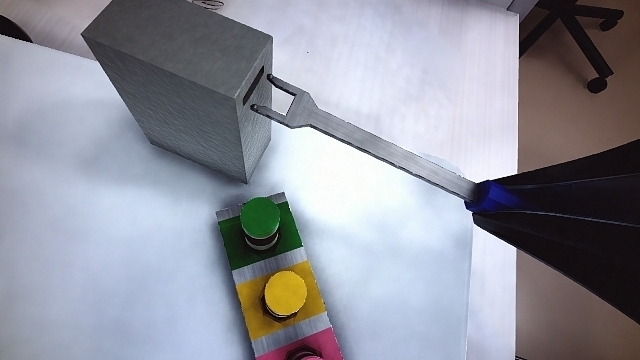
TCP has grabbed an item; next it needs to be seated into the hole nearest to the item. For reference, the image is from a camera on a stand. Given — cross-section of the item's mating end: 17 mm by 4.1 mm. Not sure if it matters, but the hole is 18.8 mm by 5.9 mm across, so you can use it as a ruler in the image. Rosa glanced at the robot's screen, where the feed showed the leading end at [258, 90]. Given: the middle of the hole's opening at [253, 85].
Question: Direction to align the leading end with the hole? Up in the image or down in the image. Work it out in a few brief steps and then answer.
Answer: Leading end at [258, 90], hole at [253, 85]
Gap along the axis ≈ 2.0 mm
Pushed straight in, it lands at [254, 88]
Its miss has a component of 2.5 px down in the image
Scale that way ≈ 2.59 px/mm
Offset = 2.5 / 2.59 = 1.0 mm
=> up
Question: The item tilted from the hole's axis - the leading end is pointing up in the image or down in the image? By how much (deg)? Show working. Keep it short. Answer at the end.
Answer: Leading end at [258, 90]
50 mm back along its center line: [372, 144]
If it were straight, that would be at [376, 139]
The difference has a component of 6.0 px down in the image
At about 2.55 px/mm, that's 6.0 / 2.55 = 2.4 mm
Its rear end leans asin(2.4 / 50) = 3° that way, so its leading end points up in the image
=> 3° up
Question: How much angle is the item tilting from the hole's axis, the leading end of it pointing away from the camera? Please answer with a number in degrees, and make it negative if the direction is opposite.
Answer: -5
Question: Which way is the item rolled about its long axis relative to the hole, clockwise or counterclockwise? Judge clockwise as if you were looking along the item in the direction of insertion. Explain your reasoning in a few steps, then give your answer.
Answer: Across its leading end, its midline runs from [249, 108] to [268, 73]
Matched to the hole, that would run from [249, 106] to [268, 75]
So it's rolled about 9° counterclockwise
=> counterclockwise
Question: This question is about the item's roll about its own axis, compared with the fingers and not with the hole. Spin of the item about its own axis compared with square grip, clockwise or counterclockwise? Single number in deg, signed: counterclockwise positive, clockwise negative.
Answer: 11
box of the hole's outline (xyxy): [242, 65, 264, 105]
